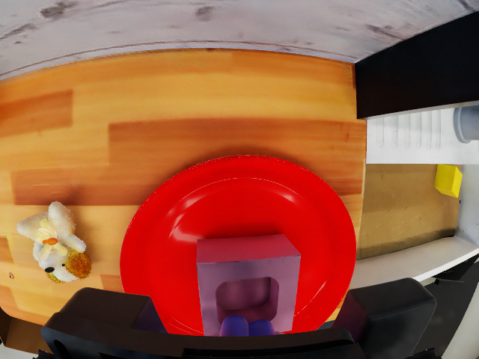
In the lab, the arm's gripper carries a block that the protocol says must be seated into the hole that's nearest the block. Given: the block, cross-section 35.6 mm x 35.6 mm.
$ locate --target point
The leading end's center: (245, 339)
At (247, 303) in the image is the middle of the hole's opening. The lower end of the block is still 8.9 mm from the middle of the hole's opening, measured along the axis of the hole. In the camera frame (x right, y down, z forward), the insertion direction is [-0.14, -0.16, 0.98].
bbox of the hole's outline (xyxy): [214, 275, 280, 328]
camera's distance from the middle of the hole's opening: 16.8 cm
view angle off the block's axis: 26 degrees
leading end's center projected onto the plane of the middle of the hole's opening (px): (243, 331)

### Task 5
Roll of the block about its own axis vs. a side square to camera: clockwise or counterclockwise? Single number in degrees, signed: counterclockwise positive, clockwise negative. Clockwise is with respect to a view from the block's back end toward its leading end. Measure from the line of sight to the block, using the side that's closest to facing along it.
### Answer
-13

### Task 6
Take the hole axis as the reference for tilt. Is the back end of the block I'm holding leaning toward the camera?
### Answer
Yes.

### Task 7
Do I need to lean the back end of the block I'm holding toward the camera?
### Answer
No.

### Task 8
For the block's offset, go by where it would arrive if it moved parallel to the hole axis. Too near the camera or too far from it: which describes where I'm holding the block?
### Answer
Too far from it.

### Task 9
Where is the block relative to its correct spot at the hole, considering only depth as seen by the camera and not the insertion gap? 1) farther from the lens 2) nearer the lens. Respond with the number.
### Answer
1

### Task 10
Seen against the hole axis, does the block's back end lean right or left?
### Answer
left

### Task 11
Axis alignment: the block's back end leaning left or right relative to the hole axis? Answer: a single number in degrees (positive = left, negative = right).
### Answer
4

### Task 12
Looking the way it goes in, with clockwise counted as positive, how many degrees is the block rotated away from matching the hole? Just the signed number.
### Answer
+13

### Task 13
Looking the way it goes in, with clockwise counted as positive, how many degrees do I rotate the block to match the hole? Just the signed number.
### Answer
-13
